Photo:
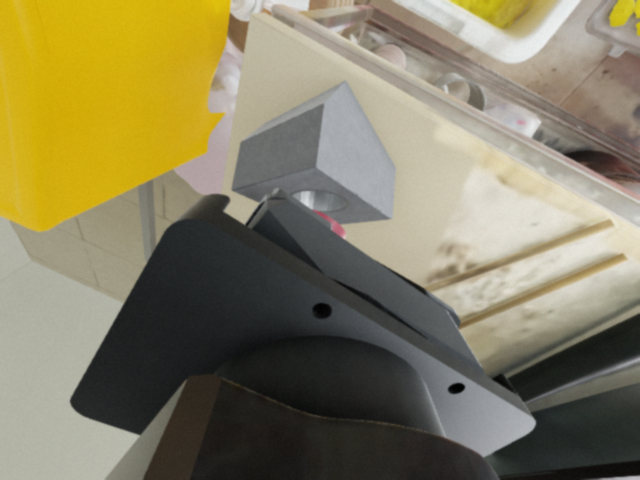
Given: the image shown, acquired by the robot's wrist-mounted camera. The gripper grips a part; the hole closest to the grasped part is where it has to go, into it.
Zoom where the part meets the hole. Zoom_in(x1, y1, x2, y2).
zoom_in(270, 140, 410, 280)
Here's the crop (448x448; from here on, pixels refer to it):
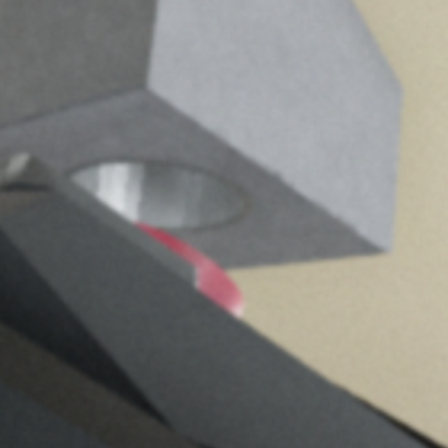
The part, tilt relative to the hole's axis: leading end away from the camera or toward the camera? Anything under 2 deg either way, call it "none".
away
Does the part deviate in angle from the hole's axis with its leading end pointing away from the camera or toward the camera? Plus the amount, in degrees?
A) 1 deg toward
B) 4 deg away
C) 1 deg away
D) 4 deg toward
B
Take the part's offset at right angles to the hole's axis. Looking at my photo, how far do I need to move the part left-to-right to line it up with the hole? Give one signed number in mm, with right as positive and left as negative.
-2.9 mm
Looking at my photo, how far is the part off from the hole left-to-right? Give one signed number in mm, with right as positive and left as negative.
+2.9 mm
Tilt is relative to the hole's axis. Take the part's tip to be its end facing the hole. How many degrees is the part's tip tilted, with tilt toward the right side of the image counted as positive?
21°
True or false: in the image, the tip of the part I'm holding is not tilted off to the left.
True
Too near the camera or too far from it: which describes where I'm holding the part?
Too near the camera.
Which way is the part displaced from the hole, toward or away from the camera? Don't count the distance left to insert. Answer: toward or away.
toward
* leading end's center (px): (160, 267)
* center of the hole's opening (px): (153, 198)
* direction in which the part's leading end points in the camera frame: [0.46, -0.84, 0.28]
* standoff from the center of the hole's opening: 17.6 mm
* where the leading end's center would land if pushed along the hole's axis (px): (171, 179)
